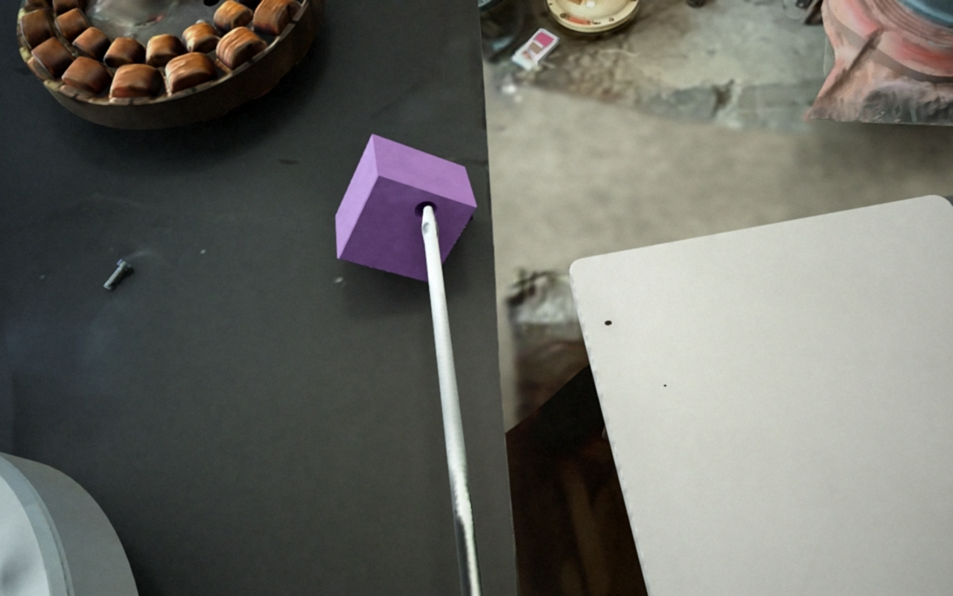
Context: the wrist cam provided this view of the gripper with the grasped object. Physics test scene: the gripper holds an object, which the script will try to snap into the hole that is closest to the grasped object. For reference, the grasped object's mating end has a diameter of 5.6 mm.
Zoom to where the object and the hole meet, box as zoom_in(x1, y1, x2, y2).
zoom_in(380, 180, 480, 280)
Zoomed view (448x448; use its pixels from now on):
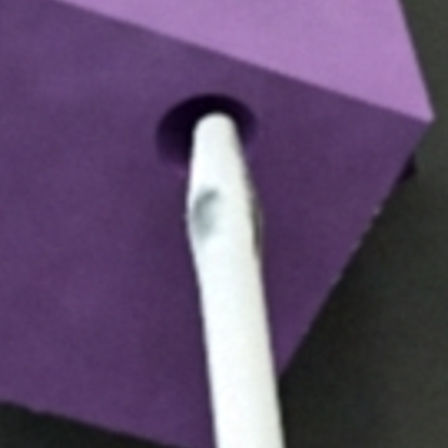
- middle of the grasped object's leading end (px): x=216, y=131
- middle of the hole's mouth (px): x=207, y=137
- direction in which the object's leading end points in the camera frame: [-0.12, -0.67, 0.73]
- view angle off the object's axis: 35°
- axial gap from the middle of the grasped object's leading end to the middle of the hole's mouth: 4 mm
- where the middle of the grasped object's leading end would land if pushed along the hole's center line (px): x=209, y=101
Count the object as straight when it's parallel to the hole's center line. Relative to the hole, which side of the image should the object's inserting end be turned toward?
Left
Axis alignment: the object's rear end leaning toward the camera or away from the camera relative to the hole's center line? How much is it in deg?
toward, 2°
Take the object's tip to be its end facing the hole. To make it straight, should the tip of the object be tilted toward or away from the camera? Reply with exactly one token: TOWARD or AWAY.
TOWARD
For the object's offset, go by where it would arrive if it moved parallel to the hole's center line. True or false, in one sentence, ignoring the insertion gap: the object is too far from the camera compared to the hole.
False, it is not too far from the camera.
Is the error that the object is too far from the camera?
No
